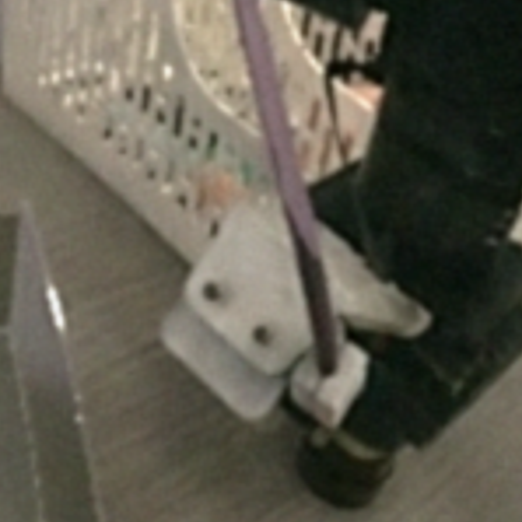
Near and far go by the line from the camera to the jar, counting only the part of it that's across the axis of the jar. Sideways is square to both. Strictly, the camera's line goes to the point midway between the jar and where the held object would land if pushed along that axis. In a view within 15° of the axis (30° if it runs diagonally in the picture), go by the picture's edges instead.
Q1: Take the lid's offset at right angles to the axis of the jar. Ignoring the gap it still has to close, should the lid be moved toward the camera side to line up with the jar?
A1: Yes

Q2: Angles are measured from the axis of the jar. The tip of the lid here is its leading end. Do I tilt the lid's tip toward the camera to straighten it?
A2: No.

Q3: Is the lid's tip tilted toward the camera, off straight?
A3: Yes.
